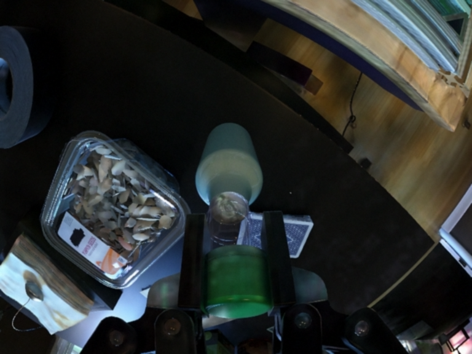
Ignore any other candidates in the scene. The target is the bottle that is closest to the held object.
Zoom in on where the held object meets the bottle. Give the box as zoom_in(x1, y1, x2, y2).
zoom_in(140, 140, 320, 320)
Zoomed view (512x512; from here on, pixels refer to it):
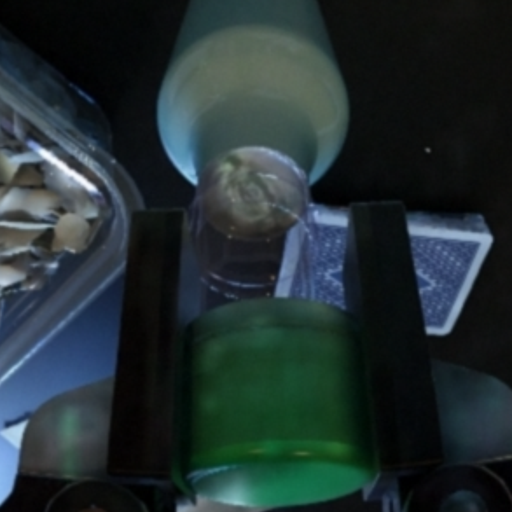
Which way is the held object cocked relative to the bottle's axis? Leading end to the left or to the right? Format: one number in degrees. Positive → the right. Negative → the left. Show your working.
Leading end at (273, 343)
20 mm back along its center line: (278, 482)
If it were straight, that would be at (277, 462)
The difference has a component of 1.4 px to the right
At about 8.45 px/mm, that's 1.4 / 8.45 = 0.2 mm
Its tail end leans asin(0.2 / 20) = 1° that way, so its leading end points to the left
Answer: -1
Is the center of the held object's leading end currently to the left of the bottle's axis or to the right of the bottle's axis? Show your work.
Leading end at (273, 343), bottle at (253, 301)
Gap along the axis ≈ 14.7 mm
Pushed straight on, it lands at (270, 276)
Its miss has a component of 17.8 px to the right
Scale that way ≈ 6.38 px/mm
Offset = 17.8 / 6.38 = 2.8 mm
Answer: right
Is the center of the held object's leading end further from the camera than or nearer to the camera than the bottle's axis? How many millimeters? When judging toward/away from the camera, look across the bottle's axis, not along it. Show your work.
Leading end at (273, 343), bottle at (253, 301)
Gap along the axis ≈ 14.7 mm
Pushed straight on, it lands at (270, 276)
Its miss has a component of 24.7 px nearer to the camera
Scale that way ≈ 4.77 px/mm
Offset = 24.7 / 4.77 = 5.2 mm
Answer: 5.2 mm nearer
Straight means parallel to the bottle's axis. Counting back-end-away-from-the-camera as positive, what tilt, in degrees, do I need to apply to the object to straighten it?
-17 degrees
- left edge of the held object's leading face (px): (179, 344)
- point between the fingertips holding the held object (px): (269, 241)
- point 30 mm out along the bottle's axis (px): (254, 455)
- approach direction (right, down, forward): [-0.03, -0.42, 0.91]
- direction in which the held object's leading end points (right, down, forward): [-0.03, -0.66, 0.75]
